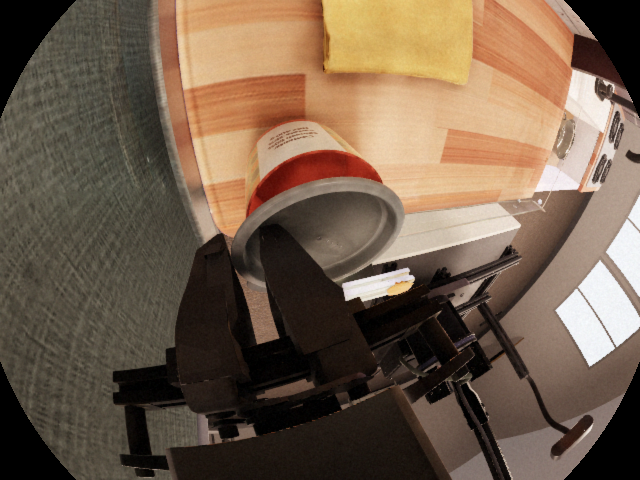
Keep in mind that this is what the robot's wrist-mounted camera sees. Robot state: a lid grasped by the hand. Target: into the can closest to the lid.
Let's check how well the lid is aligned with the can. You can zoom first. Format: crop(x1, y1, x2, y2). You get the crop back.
crop(170, 90, 470, 390)
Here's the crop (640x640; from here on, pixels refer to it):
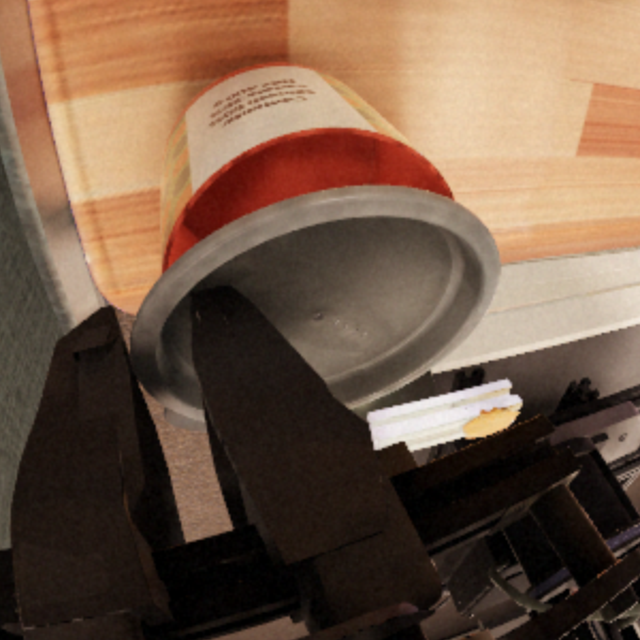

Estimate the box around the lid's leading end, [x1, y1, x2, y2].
[159, 191, 459, 389]

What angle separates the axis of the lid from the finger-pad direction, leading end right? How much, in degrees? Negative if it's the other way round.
5

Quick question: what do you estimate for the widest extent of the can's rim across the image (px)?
298 px

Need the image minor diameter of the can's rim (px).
234 px

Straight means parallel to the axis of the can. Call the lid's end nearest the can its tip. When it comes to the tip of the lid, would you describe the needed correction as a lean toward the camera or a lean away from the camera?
Away

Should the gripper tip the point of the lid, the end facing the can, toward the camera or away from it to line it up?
Away from it

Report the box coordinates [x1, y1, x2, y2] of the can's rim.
[167, 133, 455, 380]

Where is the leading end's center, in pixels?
(316, 311)

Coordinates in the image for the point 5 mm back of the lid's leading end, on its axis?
(324, 334)

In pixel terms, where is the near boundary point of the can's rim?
(267, 146)

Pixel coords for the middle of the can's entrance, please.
(320, 276)

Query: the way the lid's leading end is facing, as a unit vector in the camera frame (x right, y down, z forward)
[-0.27, -0.80, 0.54]

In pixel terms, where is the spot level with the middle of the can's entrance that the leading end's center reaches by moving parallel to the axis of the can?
(300, 269)

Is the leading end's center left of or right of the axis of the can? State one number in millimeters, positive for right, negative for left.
-3.2

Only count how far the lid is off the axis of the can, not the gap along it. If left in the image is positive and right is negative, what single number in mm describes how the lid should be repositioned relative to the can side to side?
-3.2 mm
